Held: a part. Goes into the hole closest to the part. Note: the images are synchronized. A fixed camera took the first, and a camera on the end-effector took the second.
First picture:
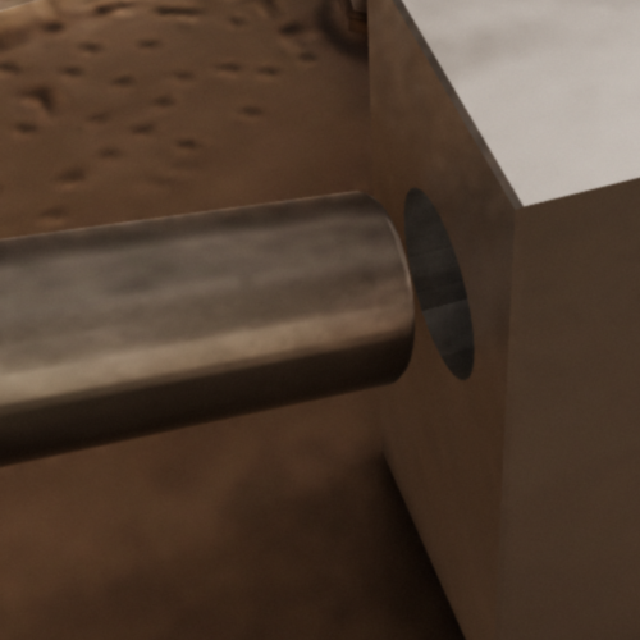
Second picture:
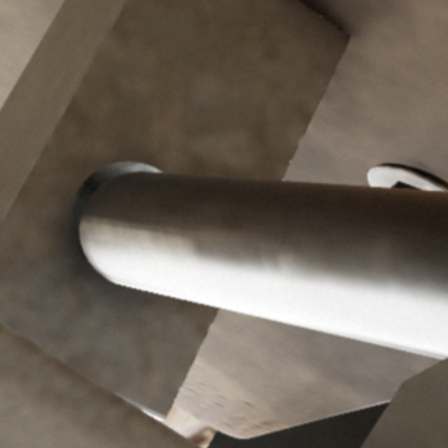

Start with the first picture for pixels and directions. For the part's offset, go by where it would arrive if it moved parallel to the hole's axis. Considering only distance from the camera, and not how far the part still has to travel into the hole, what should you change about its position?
Move it farther from the camera
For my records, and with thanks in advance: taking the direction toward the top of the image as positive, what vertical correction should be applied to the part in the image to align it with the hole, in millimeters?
-1 mm
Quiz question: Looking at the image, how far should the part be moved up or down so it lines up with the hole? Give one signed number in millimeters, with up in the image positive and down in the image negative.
-1 mm
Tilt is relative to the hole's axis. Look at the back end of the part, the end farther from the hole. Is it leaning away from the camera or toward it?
Toward it
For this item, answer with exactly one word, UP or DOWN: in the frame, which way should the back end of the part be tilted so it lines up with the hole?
DOWN
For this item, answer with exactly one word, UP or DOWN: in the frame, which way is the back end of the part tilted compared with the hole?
UP
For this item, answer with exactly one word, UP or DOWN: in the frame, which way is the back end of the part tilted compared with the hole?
UP
